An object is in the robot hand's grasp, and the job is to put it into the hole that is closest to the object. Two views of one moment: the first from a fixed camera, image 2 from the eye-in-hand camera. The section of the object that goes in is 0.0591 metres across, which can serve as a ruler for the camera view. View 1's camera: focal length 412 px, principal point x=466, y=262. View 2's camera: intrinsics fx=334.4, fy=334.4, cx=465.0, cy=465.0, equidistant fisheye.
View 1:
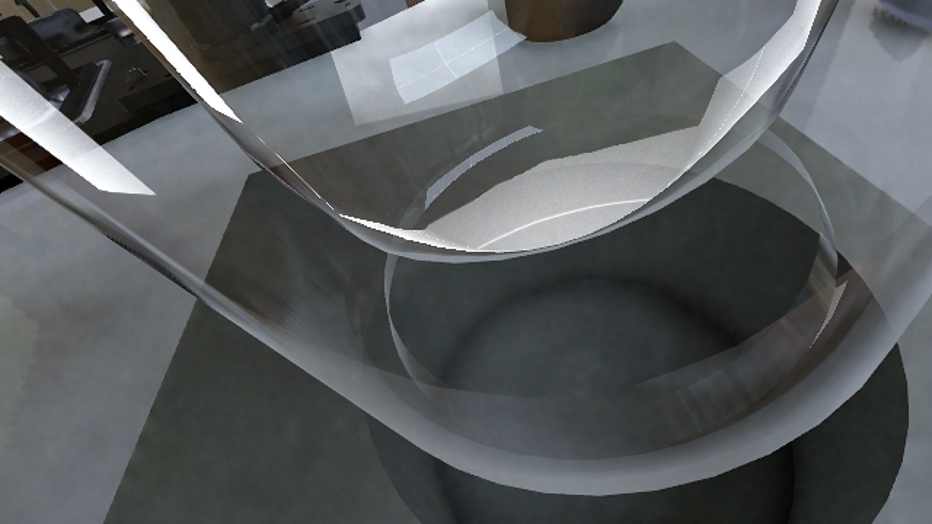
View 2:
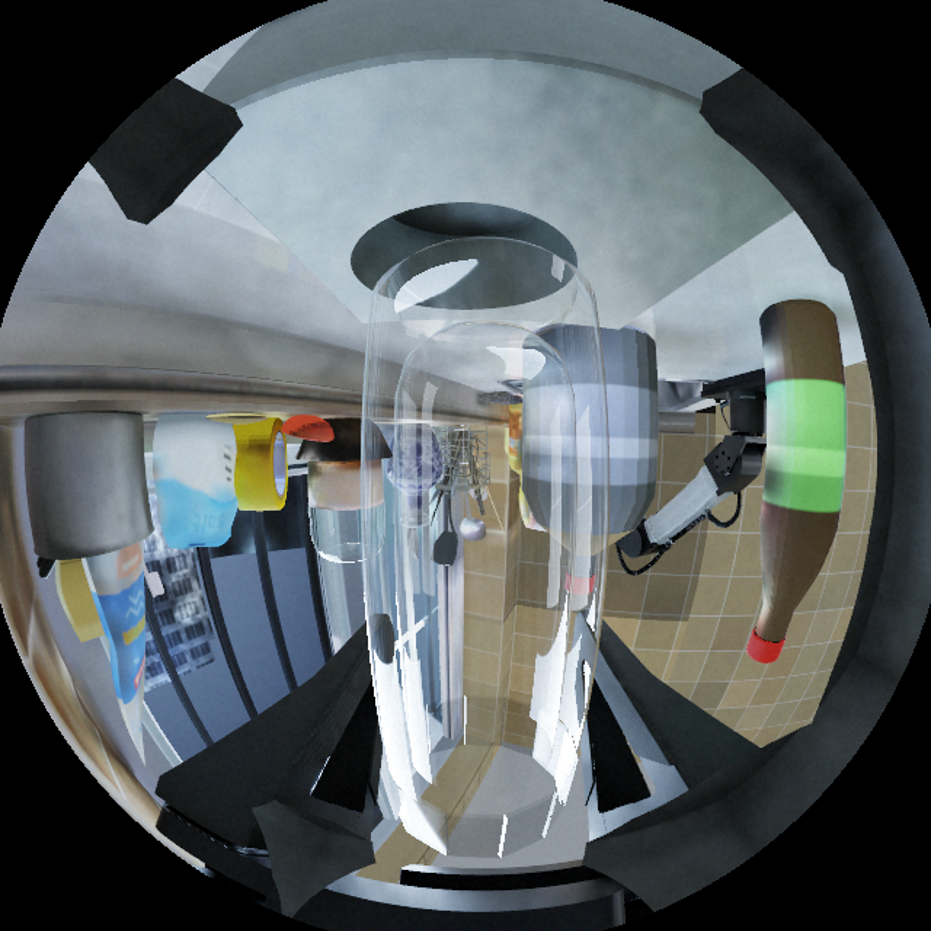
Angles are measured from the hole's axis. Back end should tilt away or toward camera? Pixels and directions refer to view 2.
away

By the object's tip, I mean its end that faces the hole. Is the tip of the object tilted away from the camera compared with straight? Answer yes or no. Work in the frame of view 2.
yes

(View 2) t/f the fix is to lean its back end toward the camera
false

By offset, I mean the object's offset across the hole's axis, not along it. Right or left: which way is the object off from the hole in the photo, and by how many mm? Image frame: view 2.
Right, 5.2 mm
